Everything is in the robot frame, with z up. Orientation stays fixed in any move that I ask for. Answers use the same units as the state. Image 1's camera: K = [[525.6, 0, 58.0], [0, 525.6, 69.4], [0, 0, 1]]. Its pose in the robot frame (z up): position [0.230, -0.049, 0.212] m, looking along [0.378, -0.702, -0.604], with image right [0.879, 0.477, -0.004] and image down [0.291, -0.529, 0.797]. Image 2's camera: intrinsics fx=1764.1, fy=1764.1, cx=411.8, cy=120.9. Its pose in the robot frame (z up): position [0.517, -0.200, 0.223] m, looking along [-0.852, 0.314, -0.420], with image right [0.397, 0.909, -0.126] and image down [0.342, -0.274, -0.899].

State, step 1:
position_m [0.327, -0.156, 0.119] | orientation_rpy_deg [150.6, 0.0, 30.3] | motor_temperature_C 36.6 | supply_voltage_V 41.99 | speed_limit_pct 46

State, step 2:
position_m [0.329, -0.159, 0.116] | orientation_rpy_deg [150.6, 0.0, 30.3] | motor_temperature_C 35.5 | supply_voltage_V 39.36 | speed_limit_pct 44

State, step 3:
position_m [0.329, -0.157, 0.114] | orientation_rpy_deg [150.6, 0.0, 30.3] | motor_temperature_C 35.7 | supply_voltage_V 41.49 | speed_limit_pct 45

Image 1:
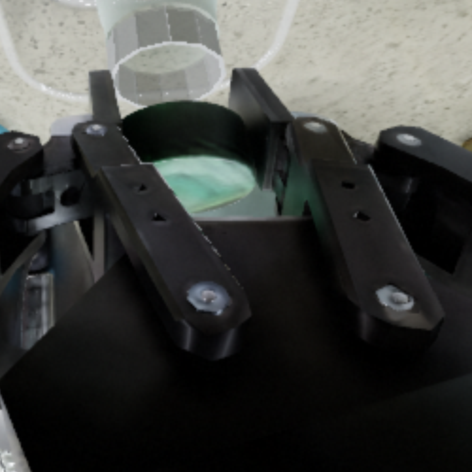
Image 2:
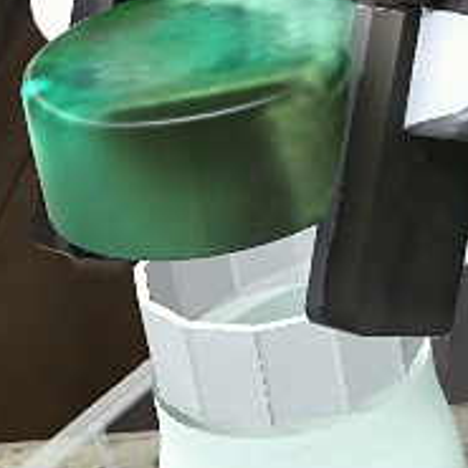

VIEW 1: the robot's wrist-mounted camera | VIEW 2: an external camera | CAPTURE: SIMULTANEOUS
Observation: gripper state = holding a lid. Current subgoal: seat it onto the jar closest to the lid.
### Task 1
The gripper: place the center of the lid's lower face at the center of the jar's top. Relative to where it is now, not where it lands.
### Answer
[-0.006, 0.006, -0.016]

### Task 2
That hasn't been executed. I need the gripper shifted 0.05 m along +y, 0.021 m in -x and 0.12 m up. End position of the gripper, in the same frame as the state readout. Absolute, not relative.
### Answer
[0.308, -0.107, 0.234]
